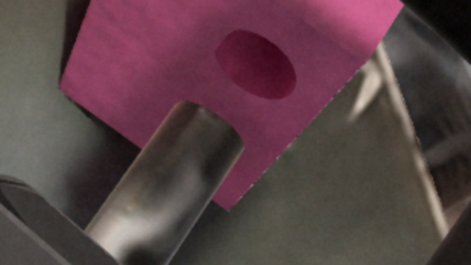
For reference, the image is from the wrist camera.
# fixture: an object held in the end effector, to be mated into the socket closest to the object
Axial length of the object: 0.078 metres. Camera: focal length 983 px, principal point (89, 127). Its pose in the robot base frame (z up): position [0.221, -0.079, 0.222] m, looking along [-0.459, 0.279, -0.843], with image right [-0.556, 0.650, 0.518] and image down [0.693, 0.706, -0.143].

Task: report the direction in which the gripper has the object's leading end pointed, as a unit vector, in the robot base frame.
[-0.99, -0.07, 0.13]
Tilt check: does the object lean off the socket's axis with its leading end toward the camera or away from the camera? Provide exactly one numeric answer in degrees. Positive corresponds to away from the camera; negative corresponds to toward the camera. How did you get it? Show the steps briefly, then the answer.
Leading end at (209, 125)
20 mm back along its center line: (152, 207)
If it were straight, that would be at (155, 201)
The difference has a component of 7.3 px away from the camera
At about 2.38 px/mm, that's 7.3 / 2.38 = 3.1 mm
Its back end leans asin(3.1 / 20) = 9° that way, so its leading end points toward the camera
Answer: -9
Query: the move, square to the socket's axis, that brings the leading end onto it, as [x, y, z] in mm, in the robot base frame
[0.0, 0.3, -0.2]
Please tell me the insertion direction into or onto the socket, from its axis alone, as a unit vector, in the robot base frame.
[-1.00, 0.00, 0.00]
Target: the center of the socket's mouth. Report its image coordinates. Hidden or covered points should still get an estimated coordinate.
(254, 65)
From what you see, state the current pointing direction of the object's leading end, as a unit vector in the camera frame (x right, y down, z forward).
[0.57, -0.76, 0.32]
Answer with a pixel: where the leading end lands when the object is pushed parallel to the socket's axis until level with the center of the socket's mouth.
(254, 63)
